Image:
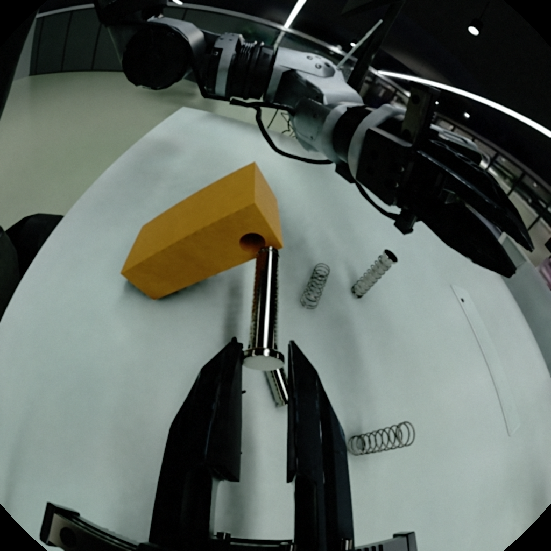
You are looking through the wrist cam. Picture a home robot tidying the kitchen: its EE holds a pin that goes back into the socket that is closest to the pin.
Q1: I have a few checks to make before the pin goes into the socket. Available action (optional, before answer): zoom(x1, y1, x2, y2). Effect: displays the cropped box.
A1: zoom(200, 210, 320, 330)
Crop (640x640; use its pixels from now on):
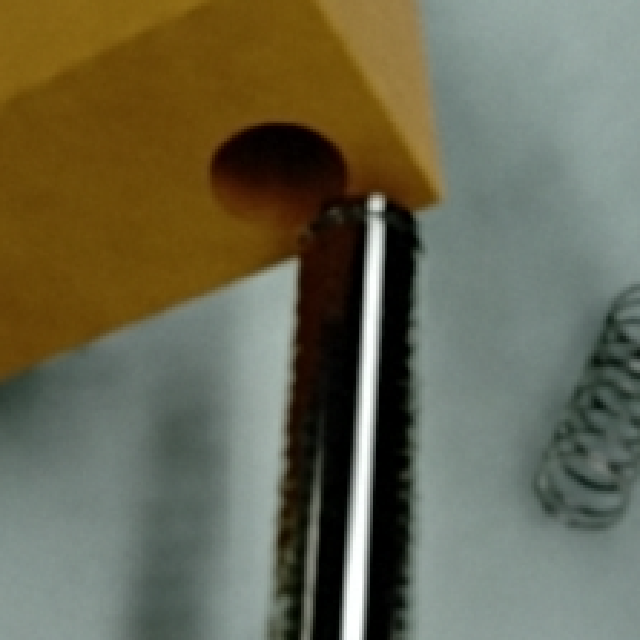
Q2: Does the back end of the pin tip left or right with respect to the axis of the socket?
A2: Left
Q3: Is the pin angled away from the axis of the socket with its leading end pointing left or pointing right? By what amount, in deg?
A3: Right, 5°
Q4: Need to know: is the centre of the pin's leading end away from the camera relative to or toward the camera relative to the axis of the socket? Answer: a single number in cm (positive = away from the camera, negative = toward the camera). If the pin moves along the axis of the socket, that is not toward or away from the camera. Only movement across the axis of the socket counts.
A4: 0.3
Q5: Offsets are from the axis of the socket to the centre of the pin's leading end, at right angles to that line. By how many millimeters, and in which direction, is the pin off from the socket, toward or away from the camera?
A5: 3 mm away from the camera
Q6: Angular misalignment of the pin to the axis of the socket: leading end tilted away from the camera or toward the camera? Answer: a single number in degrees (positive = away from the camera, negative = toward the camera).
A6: -1
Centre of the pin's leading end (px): [362, 236]
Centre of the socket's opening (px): [278, 178]
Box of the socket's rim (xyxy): [207, 123, 348, 229]
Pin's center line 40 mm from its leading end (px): [342, 601]
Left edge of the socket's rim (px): [207, 180]
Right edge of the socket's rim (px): [348, 175]
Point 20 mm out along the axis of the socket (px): [277, 329]
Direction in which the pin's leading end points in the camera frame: [0.02, -0.76, 0.65]
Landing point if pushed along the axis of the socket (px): [360, 195]
